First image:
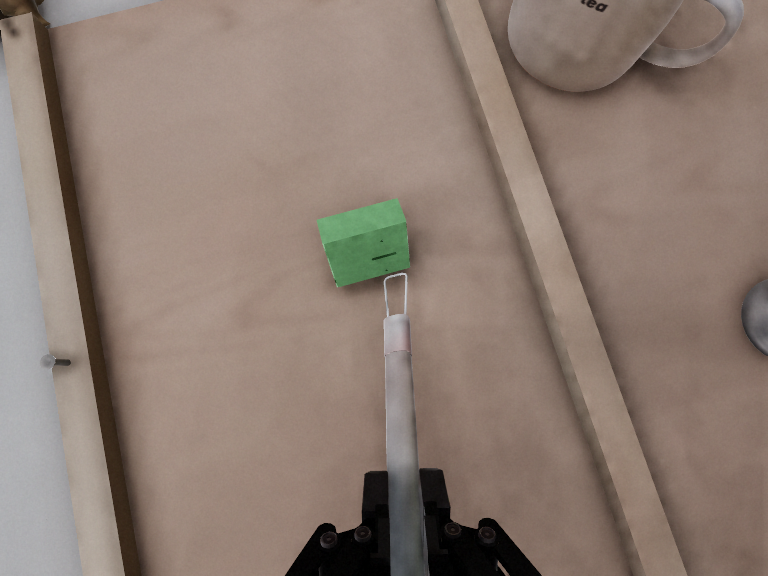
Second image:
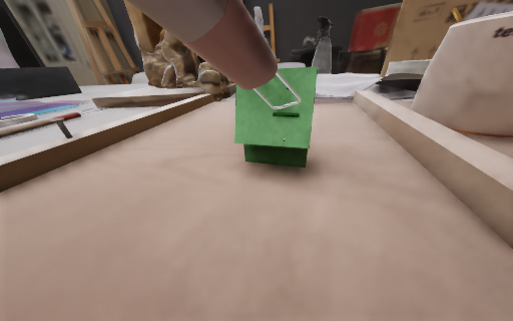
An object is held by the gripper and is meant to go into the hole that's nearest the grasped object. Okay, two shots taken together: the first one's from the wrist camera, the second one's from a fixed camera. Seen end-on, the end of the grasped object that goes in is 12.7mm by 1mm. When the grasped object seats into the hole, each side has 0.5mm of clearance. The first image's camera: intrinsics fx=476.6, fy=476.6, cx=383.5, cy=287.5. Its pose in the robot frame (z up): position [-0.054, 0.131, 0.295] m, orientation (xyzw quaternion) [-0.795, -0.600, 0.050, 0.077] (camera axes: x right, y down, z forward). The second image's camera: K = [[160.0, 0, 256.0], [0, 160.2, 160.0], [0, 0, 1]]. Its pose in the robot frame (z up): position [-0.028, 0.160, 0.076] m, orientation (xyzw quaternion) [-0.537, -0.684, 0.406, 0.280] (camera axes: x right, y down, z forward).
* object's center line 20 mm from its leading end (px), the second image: (269, 85)
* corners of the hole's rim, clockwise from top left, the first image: (371, 258), (396, 251), (397, 253), (371, 260)
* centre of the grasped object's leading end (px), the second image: (288, 105)
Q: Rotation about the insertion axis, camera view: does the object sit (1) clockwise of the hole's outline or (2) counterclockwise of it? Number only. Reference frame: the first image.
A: 2
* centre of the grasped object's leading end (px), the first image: (395, 274)
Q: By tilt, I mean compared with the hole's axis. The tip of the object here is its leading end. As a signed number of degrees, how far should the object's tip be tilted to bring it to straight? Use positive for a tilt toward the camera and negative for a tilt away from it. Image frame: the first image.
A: +9.1°
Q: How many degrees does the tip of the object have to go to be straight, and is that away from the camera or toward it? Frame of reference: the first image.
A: 9.1°, toward the camera
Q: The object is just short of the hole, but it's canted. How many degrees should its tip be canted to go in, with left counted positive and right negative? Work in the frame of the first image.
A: +12.3°
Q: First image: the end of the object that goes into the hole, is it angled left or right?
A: right
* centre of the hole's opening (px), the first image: (384, 256)
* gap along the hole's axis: 14.4 mm
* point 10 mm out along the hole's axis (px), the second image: (283, 111)
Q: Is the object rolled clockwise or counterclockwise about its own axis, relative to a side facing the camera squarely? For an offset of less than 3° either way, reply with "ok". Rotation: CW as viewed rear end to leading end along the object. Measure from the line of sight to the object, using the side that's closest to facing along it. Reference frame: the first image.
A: counterclockwise
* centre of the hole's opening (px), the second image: (285, 114)
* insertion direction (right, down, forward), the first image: [-0.26, -0.80, 0.54]
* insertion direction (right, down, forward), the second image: [0.27, -0.14, 0.95]
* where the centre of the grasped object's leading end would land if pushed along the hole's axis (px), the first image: (387, 252)
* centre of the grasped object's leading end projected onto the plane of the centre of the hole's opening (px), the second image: (290, 110)
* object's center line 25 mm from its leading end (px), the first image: (397, 314)
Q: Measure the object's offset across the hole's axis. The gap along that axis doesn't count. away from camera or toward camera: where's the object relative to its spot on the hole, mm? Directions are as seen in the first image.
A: toward camera, 1.8 mm
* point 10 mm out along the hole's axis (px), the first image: (389, 271)
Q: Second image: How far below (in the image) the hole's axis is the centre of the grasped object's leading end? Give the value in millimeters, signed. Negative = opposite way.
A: -1.9
